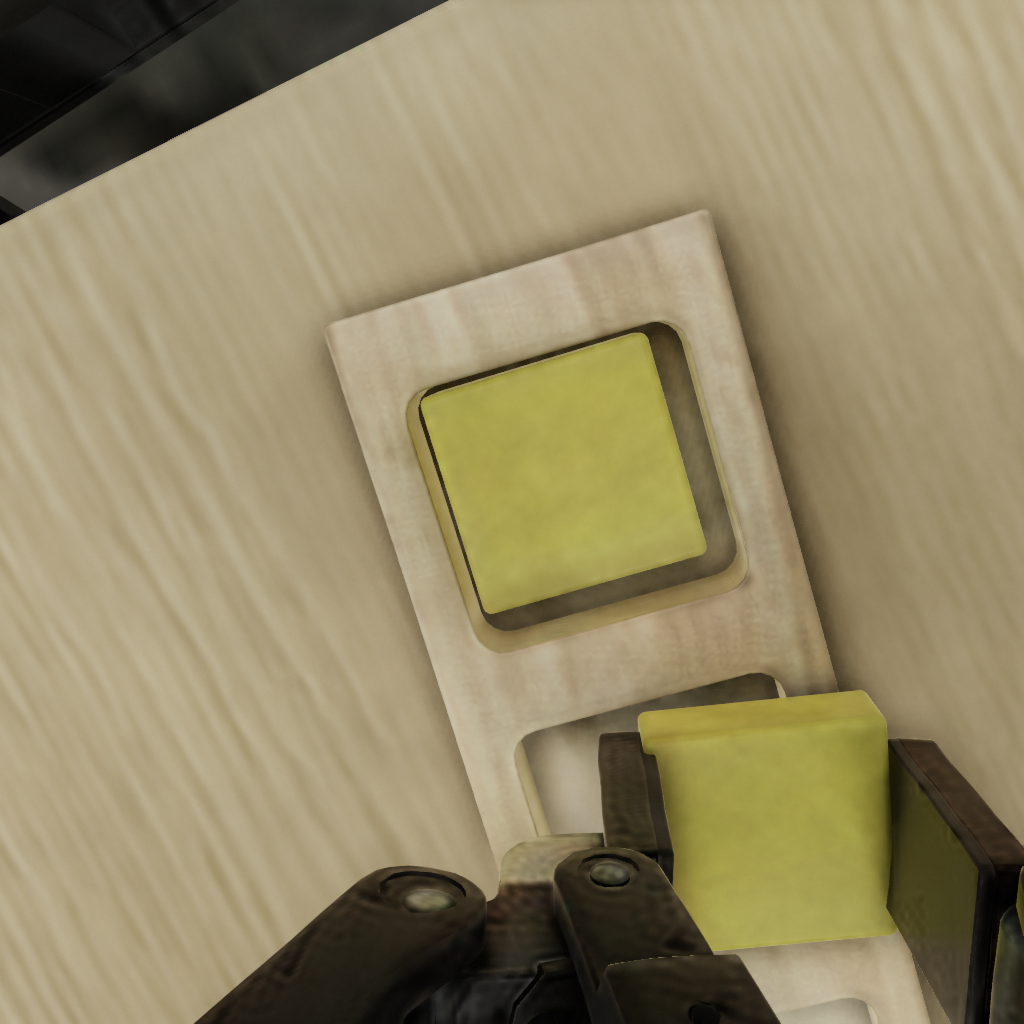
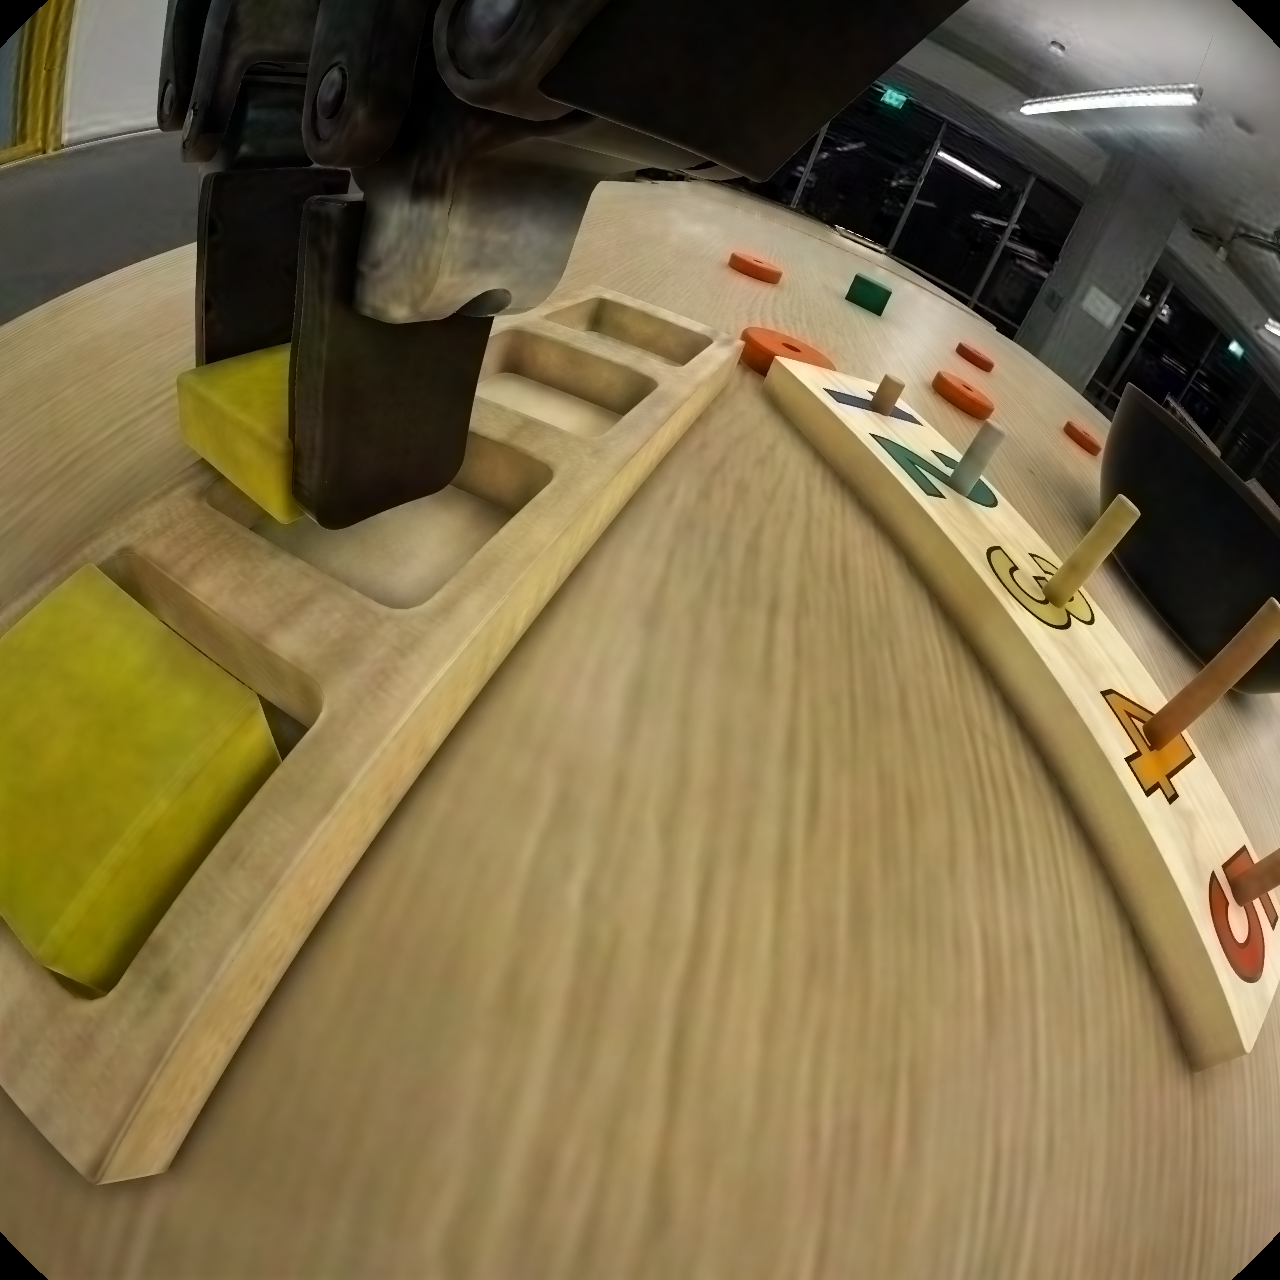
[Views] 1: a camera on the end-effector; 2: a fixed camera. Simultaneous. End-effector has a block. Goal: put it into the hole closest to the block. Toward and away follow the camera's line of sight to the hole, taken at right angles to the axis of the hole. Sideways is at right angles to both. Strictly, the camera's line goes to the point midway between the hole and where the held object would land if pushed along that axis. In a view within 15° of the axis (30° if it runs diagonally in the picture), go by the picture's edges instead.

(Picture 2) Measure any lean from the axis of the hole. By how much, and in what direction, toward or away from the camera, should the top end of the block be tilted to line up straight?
4° toward the camera
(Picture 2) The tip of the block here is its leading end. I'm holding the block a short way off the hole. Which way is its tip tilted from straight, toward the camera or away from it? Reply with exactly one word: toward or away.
toward
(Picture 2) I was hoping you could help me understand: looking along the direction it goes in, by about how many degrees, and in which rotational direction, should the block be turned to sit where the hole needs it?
10° counterclockwise
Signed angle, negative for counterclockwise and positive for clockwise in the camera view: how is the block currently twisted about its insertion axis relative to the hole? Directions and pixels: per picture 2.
10°
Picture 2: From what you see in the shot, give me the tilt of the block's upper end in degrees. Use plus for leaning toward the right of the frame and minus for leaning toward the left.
2°
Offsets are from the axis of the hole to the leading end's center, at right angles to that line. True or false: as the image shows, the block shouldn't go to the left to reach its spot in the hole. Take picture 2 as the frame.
True
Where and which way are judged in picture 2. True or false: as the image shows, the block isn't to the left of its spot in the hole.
False
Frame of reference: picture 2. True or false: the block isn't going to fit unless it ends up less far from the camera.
True
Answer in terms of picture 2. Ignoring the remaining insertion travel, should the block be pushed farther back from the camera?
No.
